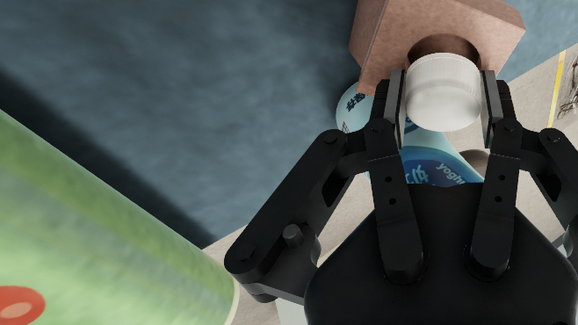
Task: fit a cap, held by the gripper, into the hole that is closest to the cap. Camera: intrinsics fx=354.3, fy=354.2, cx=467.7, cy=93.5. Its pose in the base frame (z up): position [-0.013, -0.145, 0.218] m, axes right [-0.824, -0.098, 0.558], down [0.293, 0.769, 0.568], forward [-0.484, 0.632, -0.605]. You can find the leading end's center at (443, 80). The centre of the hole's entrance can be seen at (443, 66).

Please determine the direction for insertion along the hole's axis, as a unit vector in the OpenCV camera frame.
[-0.06, -0.64, 0.77]
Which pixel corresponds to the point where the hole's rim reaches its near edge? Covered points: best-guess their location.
(443, 33)
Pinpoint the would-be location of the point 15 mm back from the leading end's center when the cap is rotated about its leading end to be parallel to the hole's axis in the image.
(443, 98)
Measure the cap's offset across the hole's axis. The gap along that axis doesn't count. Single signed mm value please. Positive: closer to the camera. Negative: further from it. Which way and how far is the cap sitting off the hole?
-4.5
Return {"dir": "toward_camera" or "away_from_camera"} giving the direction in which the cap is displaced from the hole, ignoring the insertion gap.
{"dir": "away_from_camera"}
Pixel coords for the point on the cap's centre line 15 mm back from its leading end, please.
(443, 101)
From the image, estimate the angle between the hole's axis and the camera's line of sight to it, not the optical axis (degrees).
35
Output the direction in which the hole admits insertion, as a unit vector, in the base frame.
[-0.51, 0.00, -0.86]
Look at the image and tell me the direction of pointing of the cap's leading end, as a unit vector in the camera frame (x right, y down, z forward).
[-0.05, -0.76, 0.65]
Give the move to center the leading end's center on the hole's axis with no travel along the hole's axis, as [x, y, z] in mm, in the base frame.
[0.0, -4.5, 0.0]
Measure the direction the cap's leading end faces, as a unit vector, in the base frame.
[-0.49, -0.17, -0.85]
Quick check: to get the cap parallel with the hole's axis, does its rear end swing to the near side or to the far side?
Near side
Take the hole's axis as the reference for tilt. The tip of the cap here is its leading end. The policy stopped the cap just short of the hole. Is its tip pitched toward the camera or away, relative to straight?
Its tip is pitched toward the camera.
